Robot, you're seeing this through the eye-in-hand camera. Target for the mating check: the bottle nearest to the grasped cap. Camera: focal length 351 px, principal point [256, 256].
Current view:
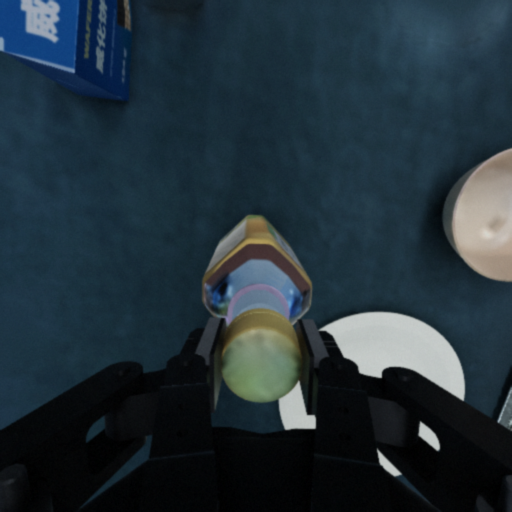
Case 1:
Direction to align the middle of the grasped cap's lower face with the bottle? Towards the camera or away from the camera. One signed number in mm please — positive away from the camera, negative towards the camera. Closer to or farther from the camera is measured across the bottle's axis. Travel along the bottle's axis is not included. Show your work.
Leading end at [260, 342], bottle at [259, 329]
Gap along the axis ≈ 19.2 mm
Pushed straight on, it lands at [259, 325]
Its miss has a component of 4.0 px towards the camera
Scale that way ≈ 1.9 px/mm
Offset = 4.0 / 1.9 = 2.1 mm
Answer: 2.1

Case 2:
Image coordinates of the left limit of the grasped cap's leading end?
[223, 344]

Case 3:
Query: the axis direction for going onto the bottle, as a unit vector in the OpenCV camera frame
[-0.01, -0.21, 0.98]

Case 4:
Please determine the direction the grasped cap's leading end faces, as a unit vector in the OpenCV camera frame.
[0.00, -0.19, 0.98]

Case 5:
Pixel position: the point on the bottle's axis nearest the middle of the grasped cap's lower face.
[260, 347]

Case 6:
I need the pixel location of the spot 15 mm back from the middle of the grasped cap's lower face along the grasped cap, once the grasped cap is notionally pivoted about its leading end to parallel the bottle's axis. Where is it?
[261, 359]

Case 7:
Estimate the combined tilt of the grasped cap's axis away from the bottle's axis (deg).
1
